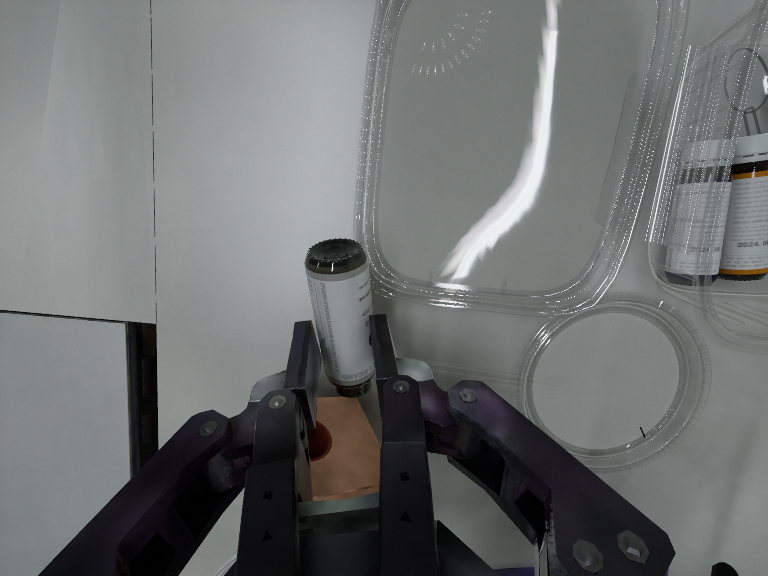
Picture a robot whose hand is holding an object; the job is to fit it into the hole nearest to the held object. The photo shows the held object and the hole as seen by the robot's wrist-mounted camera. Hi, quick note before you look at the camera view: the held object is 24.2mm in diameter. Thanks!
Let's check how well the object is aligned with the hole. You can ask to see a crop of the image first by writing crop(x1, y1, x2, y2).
crop(200, 240, 520, 560)
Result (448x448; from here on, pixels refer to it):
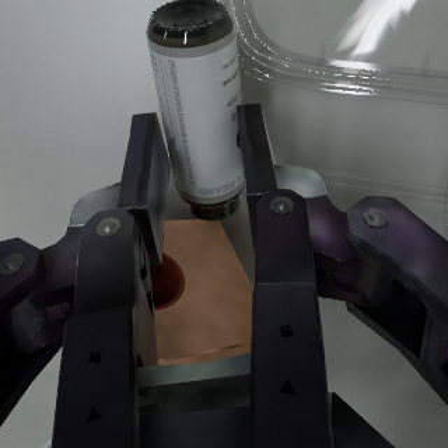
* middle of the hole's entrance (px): (147, 276)
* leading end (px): (214, 200)
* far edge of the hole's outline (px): (157, 253)
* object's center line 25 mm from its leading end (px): (206, 142)
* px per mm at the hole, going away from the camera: 2.2
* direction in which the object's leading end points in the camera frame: [0.06, 0.85, 0.53]
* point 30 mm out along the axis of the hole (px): (170, 212)

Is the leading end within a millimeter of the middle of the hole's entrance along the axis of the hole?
no
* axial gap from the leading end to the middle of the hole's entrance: 38 mm
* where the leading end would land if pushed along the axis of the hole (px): (182, 280)

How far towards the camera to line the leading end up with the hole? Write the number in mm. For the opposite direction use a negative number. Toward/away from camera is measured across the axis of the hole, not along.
4

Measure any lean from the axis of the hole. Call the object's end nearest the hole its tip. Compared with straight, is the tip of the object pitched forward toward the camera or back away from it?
The tip is pitched back away from the camera.

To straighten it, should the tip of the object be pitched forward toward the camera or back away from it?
The tip should be pitched forward toward the camera.

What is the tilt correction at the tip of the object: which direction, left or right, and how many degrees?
Left, 22°

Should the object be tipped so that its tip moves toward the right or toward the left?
Its tip should move toward the left.
